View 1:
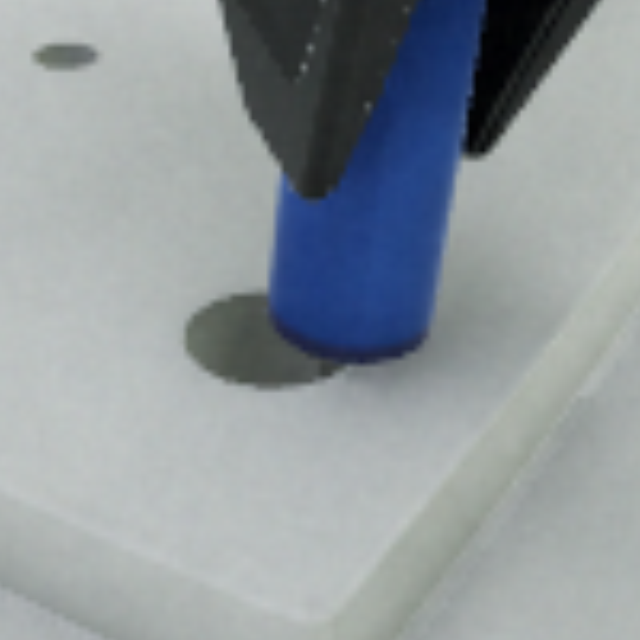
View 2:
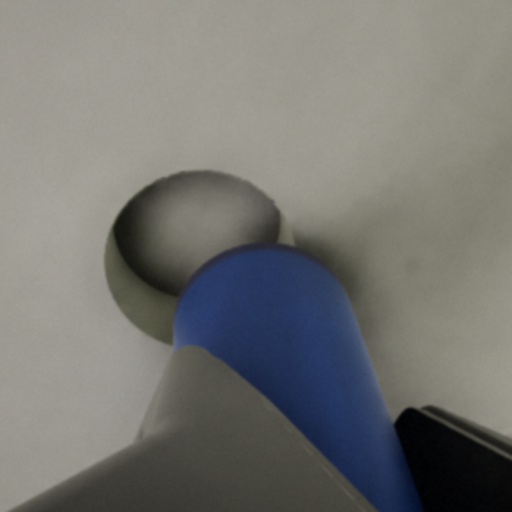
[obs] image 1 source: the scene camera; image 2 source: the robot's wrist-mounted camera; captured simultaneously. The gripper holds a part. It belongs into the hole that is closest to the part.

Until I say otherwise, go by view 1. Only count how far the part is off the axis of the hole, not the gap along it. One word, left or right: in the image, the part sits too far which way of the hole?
right
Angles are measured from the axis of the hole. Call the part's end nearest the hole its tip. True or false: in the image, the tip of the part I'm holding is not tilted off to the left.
False
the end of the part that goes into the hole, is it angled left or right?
left
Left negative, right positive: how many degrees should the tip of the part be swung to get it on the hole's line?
3.3°
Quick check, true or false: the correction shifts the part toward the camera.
True
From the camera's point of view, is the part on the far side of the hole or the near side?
The far side
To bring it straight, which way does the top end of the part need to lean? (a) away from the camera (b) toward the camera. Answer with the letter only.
a
